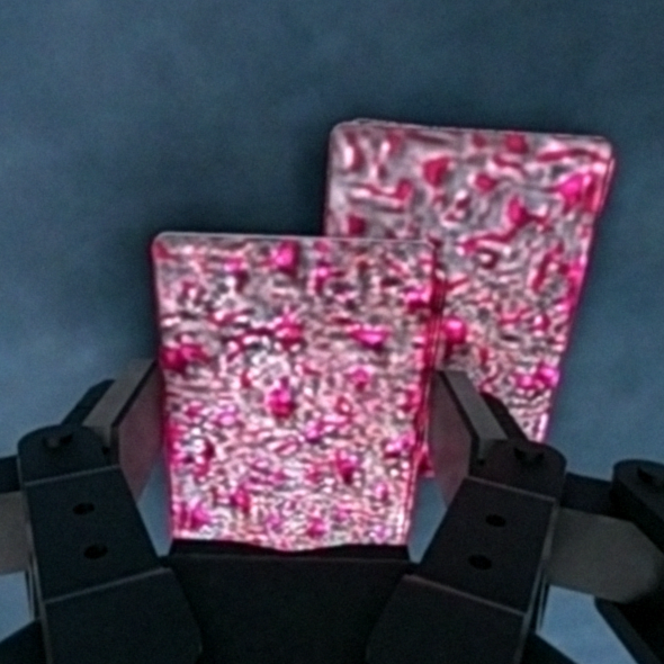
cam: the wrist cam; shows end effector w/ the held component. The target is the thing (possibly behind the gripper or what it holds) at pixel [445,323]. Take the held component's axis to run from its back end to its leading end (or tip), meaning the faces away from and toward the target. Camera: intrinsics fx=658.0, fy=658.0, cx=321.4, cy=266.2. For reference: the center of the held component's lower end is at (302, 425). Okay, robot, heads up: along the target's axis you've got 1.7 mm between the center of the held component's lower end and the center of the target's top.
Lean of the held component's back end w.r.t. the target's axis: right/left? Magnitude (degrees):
1° left
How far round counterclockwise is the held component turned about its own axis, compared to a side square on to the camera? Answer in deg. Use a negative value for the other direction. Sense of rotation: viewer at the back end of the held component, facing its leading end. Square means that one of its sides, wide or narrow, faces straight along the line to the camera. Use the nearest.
-1
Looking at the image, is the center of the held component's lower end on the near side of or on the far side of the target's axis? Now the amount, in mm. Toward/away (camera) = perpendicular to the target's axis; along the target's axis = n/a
20.7 mm to the far side
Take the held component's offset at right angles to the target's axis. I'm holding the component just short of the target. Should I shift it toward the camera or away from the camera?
I should shift it toward the camera.
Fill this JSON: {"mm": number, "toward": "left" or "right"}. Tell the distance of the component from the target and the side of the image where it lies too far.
{"mm": 37.5, "toward": "left"}
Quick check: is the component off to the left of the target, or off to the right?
It's off to the left.
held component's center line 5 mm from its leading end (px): (301, 439)
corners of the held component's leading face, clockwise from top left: (170, 252), (449, 266), (404, 561), (181, 553)
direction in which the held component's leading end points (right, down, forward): [-0.01, -0.41, 0.91]
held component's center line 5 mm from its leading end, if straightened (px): (302, 438)
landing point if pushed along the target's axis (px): (302, 421)
